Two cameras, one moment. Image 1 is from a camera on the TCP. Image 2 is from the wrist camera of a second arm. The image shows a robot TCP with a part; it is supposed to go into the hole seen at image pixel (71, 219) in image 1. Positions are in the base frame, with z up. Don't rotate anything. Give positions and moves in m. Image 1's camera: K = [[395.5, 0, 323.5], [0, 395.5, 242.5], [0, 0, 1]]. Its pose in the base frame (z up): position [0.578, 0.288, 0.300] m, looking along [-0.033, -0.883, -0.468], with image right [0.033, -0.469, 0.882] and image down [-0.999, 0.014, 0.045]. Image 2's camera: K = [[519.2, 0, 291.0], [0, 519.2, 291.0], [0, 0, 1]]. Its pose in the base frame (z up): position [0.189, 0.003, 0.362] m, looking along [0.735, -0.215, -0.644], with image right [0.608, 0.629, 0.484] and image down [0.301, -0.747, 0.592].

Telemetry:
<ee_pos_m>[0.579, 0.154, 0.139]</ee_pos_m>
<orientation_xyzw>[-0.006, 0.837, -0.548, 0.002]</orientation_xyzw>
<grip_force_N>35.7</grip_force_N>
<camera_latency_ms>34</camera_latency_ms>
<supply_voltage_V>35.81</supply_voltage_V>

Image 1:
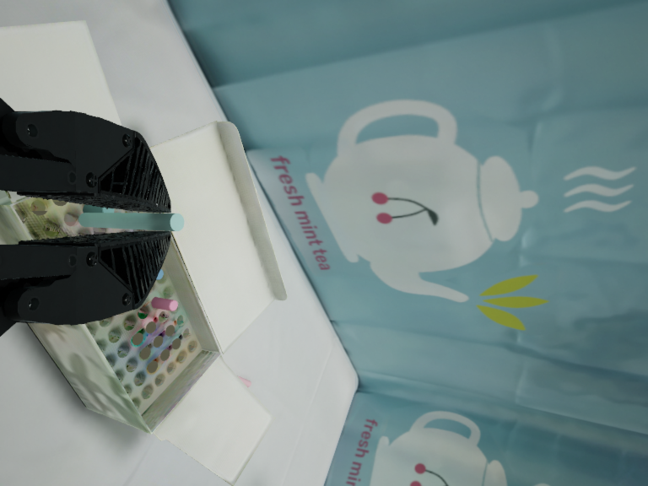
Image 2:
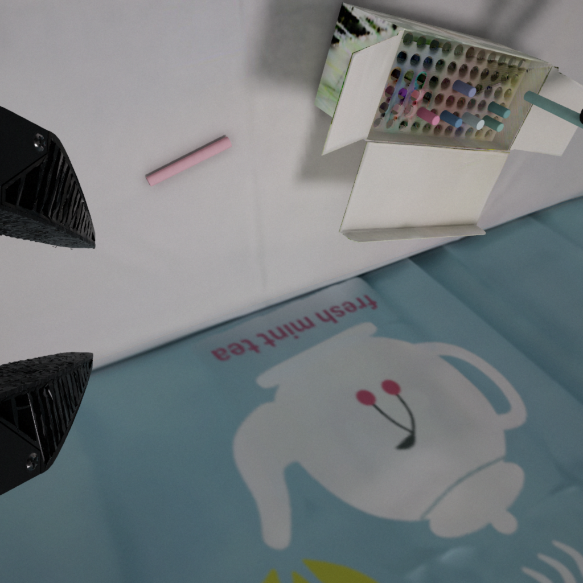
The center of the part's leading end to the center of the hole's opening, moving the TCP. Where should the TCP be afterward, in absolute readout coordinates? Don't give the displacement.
[0.579, 0.147, 0.113]
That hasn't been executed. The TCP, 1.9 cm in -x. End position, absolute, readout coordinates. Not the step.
[0.560, 0.154, 0.139]
